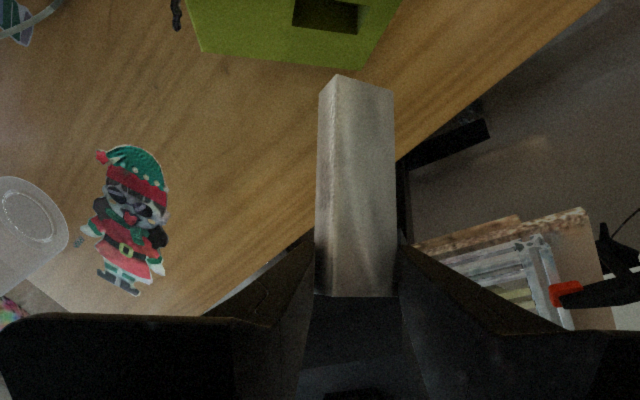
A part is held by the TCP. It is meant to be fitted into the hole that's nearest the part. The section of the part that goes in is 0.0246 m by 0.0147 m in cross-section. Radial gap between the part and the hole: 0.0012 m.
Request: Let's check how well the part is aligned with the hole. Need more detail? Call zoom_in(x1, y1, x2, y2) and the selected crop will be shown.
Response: zoom_in(140, 0, 530, 390)
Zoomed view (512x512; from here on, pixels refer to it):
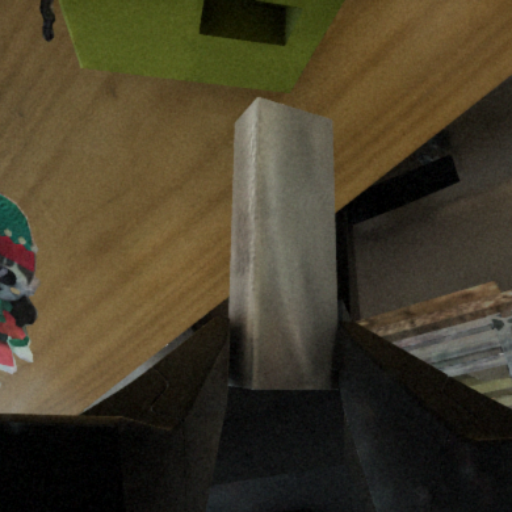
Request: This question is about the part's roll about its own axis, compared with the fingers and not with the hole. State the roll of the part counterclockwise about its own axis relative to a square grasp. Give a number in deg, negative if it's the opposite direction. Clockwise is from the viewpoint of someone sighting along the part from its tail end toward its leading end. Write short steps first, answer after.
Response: Across its leading end, its midline runs from (244, 109) to (318, 130)
Square in the fingers, that would run from (240, 119) to (325, 121)
So it's rolled about 25° clockwise
Final answer: -25
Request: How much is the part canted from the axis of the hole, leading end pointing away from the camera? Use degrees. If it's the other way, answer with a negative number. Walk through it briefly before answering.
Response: If it were straight, the part would be seen about 65° from end-on
It's seen about 59° from end-on
Its tail end leans 65 - 59 = 6° towards the camera, so its leading end points away from the camera
Final answer: 6
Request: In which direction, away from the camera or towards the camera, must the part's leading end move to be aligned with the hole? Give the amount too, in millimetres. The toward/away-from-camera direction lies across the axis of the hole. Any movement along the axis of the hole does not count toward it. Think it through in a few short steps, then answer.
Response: Leading end at (283, 120), hole at (248, 21)
Gap along the axis ≈ 27.0 mm
Pushed straight in, it lands at (284, 34)
Its miss has a component of 12.6 px away from the camera
Scale that way ≈ 2.27 px/mm
Offset = 12.6 / 2.27 = 5.6 mm
Final answer: towards, 5.6 mm
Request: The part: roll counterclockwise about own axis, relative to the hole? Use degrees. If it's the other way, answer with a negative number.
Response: -14
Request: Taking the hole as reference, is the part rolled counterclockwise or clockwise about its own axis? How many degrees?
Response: clockwise, 14°
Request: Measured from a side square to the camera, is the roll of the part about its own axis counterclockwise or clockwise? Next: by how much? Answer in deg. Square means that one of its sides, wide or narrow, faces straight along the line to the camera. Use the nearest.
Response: clockwise, 30°
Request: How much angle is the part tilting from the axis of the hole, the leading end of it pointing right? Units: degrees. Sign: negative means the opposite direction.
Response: 0
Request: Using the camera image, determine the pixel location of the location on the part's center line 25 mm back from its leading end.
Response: (282, 201)
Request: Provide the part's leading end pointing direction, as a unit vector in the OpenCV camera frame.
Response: [0.03, -0.97, 0.23]
